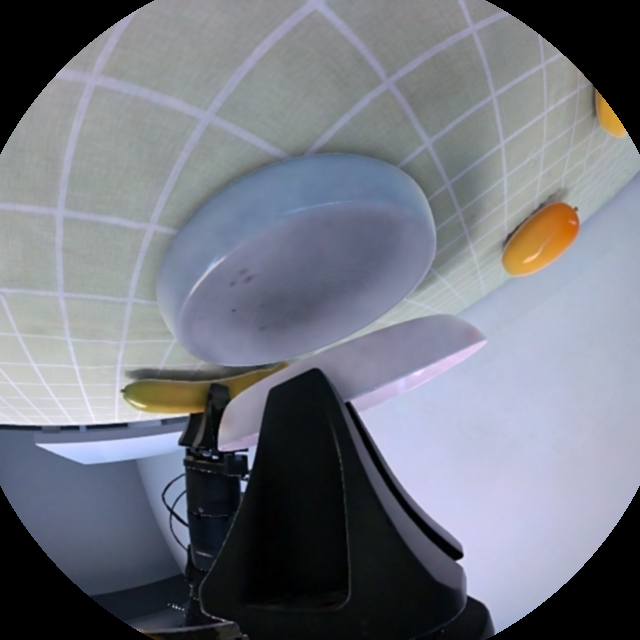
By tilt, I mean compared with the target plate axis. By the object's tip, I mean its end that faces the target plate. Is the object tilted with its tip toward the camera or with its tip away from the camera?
It's tilted 4° with its tip away from the camera.
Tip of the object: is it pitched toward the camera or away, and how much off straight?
Away, 4°
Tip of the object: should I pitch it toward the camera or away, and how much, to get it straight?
Toward, 4°
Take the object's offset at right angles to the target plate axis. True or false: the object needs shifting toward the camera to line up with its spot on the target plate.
True
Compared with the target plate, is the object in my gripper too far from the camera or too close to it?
It's too far from the camera.
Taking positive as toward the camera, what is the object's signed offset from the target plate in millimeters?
-29.8 mm
